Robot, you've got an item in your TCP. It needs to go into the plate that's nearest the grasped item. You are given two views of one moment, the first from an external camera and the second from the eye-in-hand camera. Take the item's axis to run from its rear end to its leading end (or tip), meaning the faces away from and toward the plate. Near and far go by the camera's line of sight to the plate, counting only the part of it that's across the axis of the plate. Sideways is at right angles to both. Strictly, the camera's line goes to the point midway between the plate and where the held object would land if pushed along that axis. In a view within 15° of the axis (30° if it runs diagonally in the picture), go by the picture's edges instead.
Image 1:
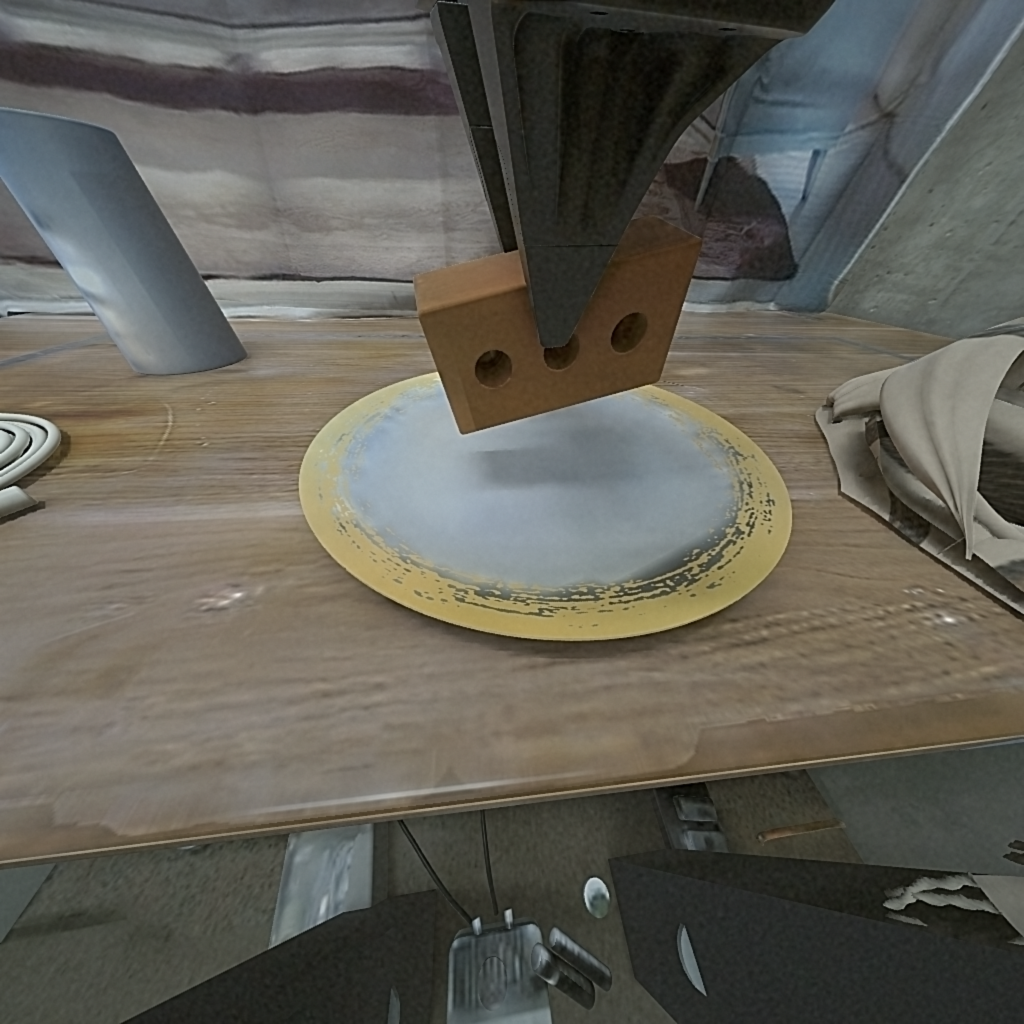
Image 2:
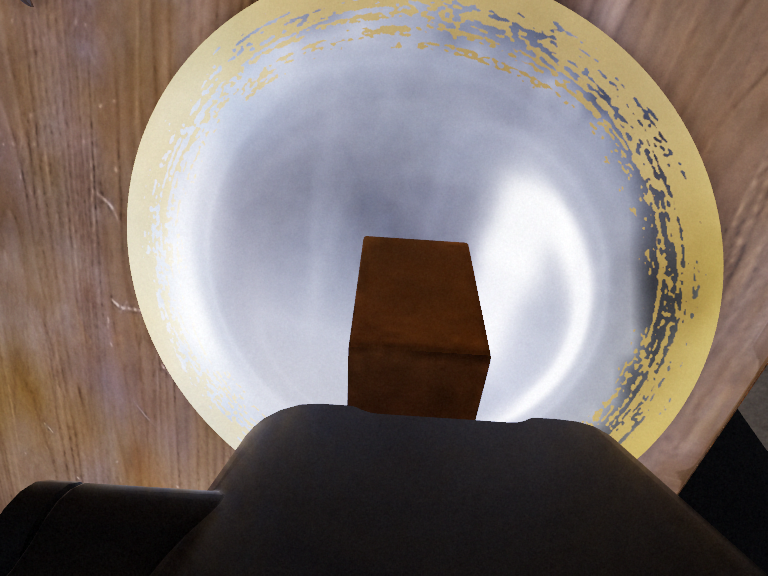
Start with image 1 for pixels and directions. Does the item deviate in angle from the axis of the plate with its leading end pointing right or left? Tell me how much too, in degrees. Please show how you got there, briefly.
Leading end at (550, 389)
20 mm back along its center line: (549, 350)
If it were straight, that would be at (555, 345)
The difference has a component of 5.4 px left
At about 2.18 px/mm, that's 5.4 / 2.18 = 2.5 mm
Its rear end leans asin(2.5 / 20) = 7° that way, so its leading end points right
=> right, 7°
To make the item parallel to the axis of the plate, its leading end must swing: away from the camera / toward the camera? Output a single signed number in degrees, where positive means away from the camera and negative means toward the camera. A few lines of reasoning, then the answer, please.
If it were straight, the item would be seen about 70° from end-on
It's seen about 55° from end-on
Its rear end leans 70 - 55 = 15° toward the camera, so its leading end points away from the camera
=> -15
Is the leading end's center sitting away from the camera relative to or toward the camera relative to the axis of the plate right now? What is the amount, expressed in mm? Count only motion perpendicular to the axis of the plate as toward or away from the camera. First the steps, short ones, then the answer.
Image 1: leading end at (550, 389), plate at (539, 430)
Image 2: leading end at (403, 349), plate at (386, 308)
Let g be the gap along the axis, d the offset away from image 1's camera, and s the offset to the right in image 1
s ≈ 3.8 mm
In image 1 it looks 20.7 mm out along the axis: 0.89 g + 0.45 d - 0.01 s = 20.7
In image 2 it looks 13.1 mm across the axis (right is positive): -1.0 d + 0.01 s = 13.1
Solving: g = 29.9 mm, d = -13.1 mm
=> toward, 13.1 mm
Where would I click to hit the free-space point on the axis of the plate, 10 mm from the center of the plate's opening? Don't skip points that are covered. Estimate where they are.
(540, 415)
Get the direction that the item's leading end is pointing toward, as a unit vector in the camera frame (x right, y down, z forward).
[0.13, 0.54, 0.83]
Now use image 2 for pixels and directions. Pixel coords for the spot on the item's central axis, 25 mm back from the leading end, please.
(403, 400)
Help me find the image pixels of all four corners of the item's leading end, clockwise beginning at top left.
(363, 233), (468, 240), (433, 434), (356, 429)
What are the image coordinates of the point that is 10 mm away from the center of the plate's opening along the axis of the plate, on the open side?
(381, 318)
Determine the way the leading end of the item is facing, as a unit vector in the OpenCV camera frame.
[0.04, -0.59, 0.81]
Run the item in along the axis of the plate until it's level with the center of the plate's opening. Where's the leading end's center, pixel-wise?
(416, 316)
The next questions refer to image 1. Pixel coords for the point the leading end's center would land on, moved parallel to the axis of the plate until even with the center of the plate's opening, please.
(544, 441)
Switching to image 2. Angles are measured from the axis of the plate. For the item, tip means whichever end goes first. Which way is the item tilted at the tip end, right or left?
Left
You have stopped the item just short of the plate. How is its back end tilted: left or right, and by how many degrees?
Right, 15°
